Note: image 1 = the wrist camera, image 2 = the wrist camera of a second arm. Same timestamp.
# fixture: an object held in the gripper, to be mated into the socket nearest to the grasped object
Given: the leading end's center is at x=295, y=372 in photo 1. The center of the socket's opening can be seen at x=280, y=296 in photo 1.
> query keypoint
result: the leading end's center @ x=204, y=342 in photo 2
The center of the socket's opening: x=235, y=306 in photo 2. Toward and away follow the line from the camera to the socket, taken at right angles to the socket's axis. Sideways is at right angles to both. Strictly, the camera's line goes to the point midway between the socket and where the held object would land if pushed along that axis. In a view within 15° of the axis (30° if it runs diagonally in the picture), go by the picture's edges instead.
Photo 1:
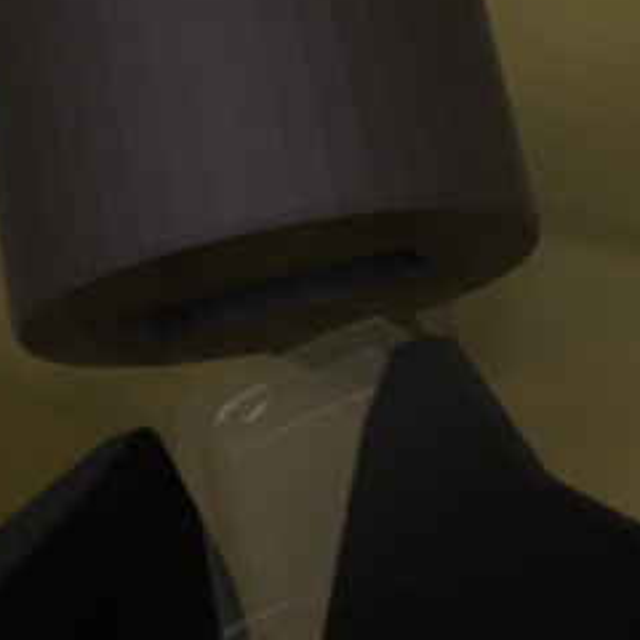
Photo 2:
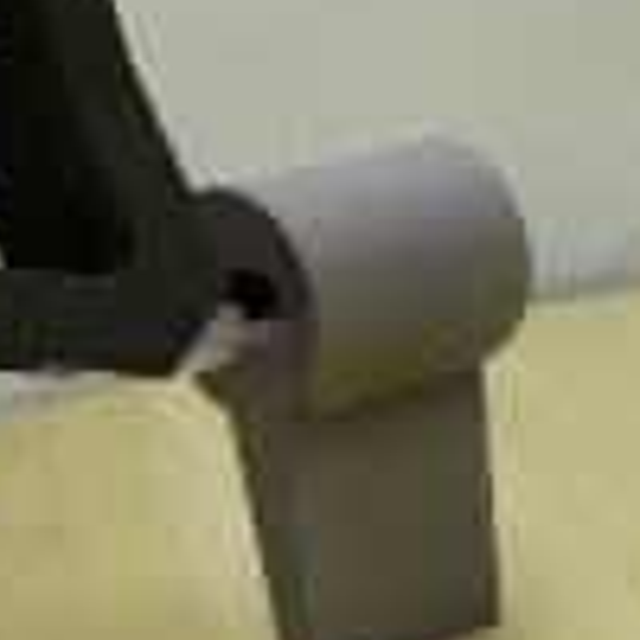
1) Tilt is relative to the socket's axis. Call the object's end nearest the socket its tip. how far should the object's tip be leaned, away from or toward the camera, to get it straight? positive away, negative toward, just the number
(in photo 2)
-8°
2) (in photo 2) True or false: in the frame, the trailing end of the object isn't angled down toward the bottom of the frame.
True
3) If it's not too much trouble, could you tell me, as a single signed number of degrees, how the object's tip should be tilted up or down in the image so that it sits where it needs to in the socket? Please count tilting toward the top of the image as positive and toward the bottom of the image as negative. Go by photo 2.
+14°
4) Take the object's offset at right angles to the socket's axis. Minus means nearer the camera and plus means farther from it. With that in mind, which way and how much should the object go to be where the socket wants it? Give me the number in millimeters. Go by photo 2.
-2 mm
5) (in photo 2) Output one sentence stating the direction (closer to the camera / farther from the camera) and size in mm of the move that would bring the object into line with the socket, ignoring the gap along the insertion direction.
Move it 2 mm closer to the camera.
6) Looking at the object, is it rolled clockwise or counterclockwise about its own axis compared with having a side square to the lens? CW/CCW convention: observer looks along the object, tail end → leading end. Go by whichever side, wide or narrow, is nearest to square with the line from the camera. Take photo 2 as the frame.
counterclockwise
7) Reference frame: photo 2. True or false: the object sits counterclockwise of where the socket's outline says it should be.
True.
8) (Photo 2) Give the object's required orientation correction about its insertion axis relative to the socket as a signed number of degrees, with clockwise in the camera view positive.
15°
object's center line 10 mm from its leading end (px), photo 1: x=330, y=523
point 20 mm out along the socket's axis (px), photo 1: x=349, y=635
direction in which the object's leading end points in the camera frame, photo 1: [-0.19, -0.81, 0.55]
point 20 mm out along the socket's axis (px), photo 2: x=79, y=355
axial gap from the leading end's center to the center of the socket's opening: 4 mm
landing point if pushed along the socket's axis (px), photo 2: x=235, y=332
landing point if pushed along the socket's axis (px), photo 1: x=282, y=309
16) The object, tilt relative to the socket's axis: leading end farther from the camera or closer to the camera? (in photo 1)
farther
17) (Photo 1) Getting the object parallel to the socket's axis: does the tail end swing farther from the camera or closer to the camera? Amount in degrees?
farther, 16°
